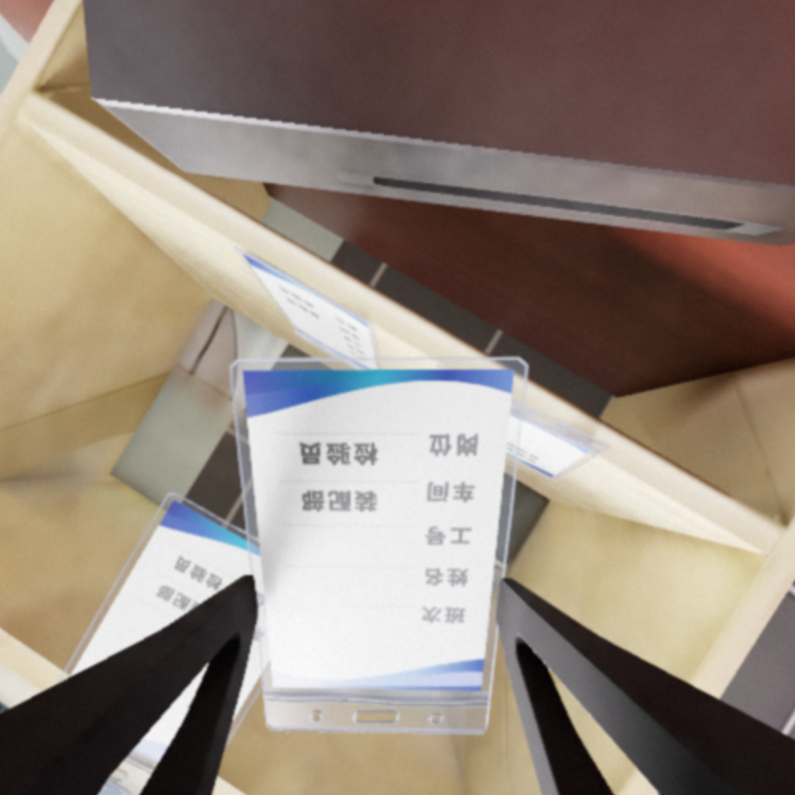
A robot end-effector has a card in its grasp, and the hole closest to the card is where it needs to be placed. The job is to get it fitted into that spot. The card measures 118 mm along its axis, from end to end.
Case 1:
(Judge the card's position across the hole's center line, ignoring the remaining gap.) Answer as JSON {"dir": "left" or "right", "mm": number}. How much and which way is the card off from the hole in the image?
{"dir": "left", "mm": 32.2}
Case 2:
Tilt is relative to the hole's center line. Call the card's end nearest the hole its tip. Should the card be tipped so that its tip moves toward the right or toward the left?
Its tip should move toward the right.
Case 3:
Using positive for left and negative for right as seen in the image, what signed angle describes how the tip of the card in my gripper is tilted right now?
7°
